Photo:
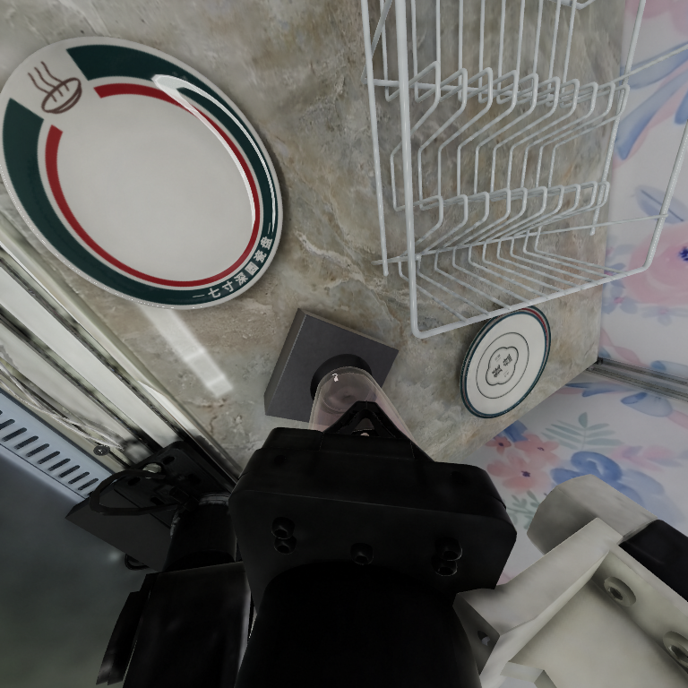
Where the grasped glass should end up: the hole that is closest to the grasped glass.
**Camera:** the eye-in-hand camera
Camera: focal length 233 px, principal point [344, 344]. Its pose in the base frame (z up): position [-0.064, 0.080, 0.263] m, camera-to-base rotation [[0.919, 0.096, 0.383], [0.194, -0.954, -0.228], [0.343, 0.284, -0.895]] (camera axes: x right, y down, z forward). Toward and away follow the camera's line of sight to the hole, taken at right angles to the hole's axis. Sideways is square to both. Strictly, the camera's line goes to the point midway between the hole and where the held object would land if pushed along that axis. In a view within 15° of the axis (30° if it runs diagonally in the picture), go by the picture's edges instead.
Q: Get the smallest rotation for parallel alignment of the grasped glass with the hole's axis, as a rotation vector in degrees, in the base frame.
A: [-11, 11, 0]

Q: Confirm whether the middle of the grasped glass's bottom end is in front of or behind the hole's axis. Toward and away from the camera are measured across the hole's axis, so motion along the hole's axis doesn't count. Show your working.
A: Leading end at [346, 391], hole at [342, 385]
Gap along the axis ≈ 19.8 mm
Pushed straight in, it lands at [340, 382]
Its miss has a component of 3.3 px toward the viewer
Scale that way ≈ 0.76 px/mm
Offset = 3.3 / 0.76 = 4.3 mm
So: In front

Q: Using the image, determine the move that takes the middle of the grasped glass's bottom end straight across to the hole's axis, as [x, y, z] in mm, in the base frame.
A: [3.6, -2.5, 0.0]

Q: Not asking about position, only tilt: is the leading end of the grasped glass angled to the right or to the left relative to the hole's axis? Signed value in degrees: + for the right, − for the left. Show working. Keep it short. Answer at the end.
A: Leading end at [346, 391]
50 mm back along its center line: [354, 427]
If it were straight, that would be at [367, 418]
The difference has a component of 16.1 px to the left
At about 1.2 px/mm, that's 16.1 / 1.2 = 13.4 mm
Its back end leans asin(13.4 / 50) = 16° that way, so its leading end points to the right
So: 16

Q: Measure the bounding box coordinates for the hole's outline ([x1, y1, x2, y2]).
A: [310, 354, 372, 414]

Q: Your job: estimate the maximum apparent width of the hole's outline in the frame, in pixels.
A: 66 px

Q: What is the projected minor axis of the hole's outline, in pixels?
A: 55 px

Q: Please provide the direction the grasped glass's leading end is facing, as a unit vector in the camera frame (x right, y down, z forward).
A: [-0.12, -0.44, 0.89]
